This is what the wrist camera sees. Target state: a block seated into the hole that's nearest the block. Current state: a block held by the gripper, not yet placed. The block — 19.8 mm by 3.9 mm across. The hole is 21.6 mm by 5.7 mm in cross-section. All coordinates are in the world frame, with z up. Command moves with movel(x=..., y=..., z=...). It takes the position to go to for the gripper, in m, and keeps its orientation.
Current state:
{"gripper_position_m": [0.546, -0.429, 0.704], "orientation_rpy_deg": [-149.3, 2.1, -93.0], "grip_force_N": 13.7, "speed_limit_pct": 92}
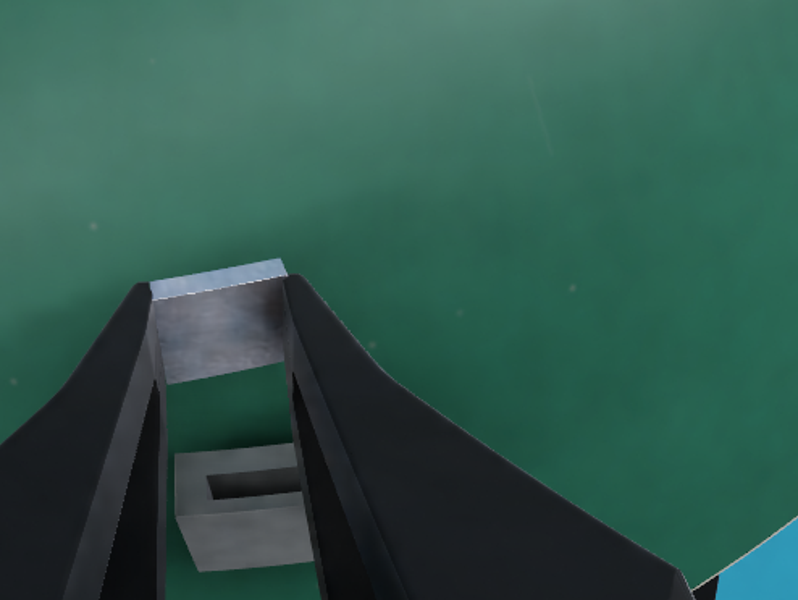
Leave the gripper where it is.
movel(x=0.546, y=-0.429, z=0.704)
